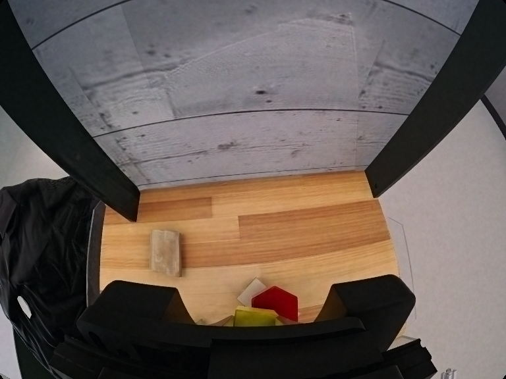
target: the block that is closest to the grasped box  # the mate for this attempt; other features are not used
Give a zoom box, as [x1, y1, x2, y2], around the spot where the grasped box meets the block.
[180, 209, 350, 379]
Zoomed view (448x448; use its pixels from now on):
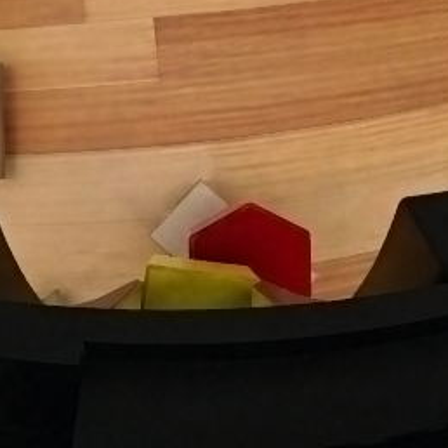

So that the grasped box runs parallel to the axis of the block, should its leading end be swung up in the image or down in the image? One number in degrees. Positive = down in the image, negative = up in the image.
0

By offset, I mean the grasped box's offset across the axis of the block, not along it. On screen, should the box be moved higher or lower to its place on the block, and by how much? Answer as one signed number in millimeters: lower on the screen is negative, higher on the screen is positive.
+11.2 mm

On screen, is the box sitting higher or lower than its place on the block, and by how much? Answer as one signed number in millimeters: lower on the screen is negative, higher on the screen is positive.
-11.2 mm

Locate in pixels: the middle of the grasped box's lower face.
(195, 306)

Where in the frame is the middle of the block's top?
(251, 268)

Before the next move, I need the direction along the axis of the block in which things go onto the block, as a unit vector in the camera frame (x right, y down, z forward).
[-0.01, 0.42, 0.91]

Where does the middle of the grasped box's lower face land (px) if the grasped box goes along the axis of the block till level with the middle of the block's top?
(194, 304)
